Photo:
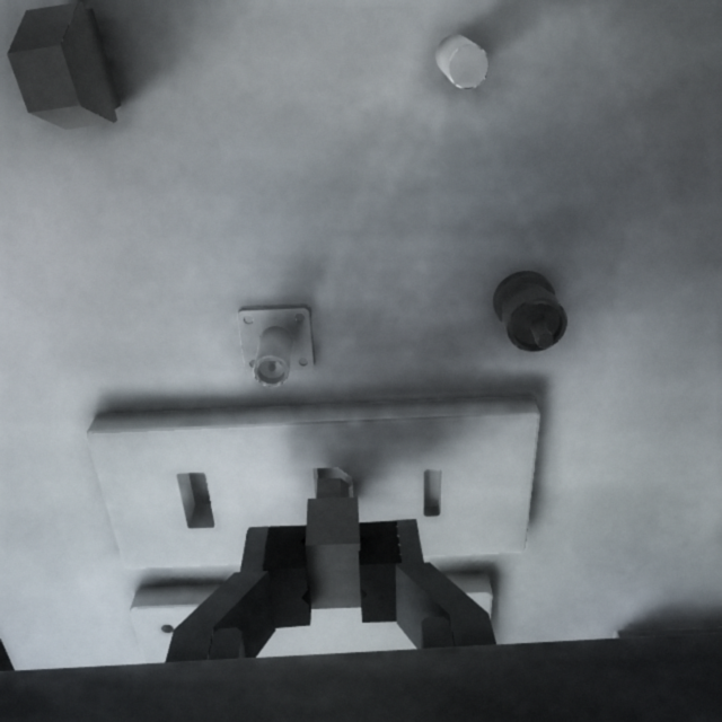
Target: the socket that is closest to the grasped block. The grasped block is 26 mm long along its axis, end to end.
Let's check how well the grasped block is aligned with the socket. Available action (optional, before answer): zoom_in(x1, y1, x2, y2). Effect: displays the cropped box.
zoom_in(260, 430, 450, 620)
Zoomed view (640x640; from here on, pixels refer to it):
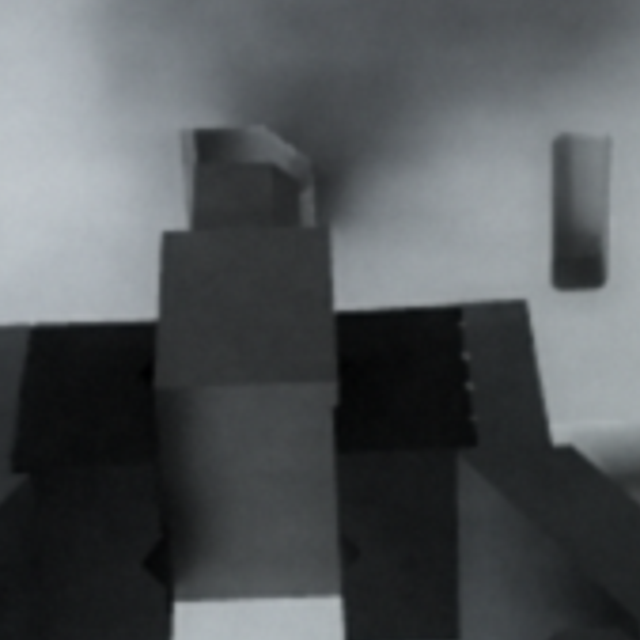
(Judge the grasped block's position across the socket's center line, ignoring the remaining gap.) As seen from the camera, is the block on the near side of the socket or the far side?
near
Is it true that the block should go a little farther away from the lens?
Yes
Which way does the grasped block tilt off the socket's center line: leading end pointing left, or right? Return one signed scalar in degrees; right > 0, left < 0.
-1
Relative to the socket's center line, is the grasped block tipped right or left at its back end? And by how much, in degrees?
1° right
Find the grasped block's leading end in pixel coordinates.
(249, 244)
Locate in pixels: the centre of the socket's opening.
(249, 220)
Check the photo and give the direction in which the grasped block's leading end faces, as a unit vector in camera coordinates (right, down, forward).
[-0.04, -0.50, 0.87]
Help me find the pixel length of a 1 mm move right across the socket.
12.3
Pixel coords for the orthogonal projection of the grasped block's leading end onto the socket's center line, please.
(249, 258)
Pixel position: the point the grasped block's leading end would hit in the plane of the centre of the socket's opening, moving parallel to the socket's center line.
(250, 205)
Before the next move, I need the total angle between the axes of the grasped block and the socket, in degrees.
1
